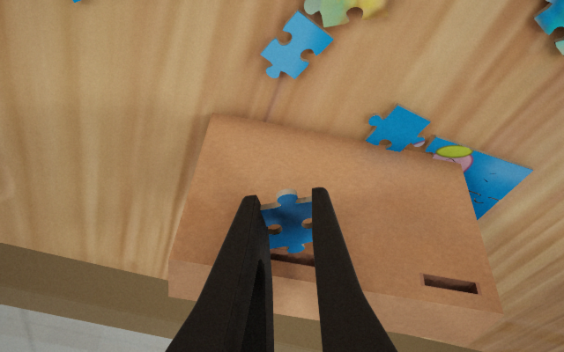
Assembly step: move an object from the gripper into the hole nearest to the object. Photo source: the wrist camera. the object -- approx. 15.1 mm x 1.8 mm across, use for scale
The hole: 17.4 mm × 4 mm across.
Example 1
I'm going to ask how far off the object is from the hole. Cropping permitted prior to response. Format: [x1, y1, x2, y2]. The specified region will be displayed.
[220, 160, 360, 300]
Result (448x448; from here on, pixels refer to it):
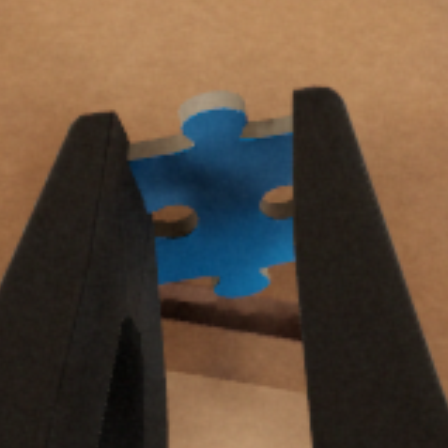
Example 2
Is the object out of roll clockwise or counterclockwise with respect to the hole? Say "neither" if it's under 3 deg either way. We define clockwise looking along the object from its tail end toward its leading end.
Counterclockwise
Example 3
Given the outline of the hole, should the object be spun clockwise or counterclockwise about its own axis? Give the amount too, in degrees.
Clockwise, 12 deg
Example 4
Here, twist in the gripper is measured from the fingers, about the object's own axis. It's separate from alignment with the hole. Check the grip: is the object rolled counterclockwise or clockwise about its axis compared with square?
Counterclockwise
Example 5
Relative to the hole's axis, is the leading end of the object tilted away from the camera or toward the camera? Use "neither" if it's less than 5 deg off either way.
Away
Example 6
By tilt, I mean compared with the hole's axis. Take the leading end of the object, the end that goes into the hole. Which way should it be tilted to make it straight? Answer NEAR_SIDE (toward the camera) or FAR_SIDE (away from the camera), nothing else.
NEAR_SIDE
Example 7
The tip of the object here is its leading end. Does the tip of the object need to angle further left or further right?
Further left
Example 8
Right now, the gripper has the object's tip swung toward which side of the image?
Right
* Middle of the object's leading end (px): [242, 288]
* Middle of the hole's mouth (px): [229, 310]
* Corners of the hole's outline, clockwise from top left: [141, 277], [319, 307], [318, 344], [137, 313]
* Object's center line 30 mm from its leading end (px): [210, 100]
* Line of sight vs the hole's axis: 34 deg
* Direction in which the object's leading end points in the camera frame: [0.10, 0.61, 0.79]
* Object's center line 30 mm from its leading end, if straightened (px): [321, 76]
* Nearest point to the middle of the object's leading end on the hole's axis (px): [238, 288]
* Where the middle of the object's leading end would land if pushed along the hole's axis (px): [233, 311]
